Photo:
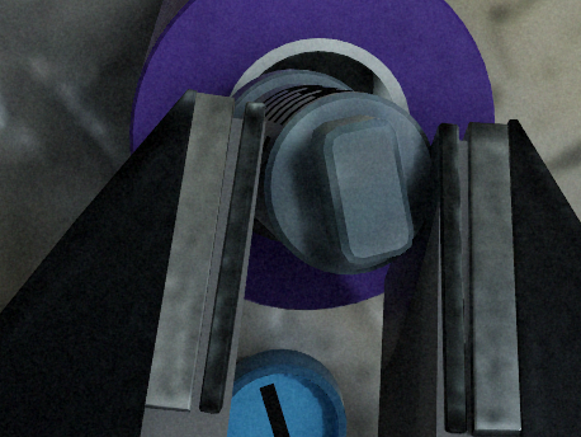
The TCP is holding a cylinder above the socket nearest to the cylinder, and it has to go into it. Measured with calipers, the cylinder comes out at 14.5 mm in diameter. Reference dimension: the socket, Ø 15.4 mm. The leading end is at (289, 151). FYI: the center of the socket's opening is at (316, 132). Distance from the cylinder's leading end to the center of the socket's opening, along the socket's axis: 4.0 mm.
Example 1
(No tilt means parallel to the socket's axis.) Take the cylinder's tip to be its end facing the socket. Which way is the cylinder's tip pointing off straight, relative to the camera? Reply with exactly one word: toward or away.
away
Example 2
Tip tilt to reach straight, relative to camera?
9° toward the camera.
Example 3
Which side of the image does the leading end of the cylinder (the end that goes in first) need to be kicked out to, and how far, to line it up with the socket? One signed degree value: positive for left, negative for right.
-9°
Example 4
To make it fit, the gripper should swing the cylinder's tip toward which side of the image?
Right
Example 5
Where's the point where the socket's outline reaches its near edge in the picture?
(297, 53)
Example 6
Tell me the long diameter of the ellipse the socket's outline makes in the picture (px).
167
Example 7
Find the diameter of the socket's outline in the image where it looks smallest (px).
159
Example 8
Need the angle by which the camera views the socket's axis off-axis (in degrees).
16
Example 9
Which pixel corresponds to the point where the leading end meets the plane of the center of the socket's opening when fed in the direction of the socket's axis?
(287, 139)
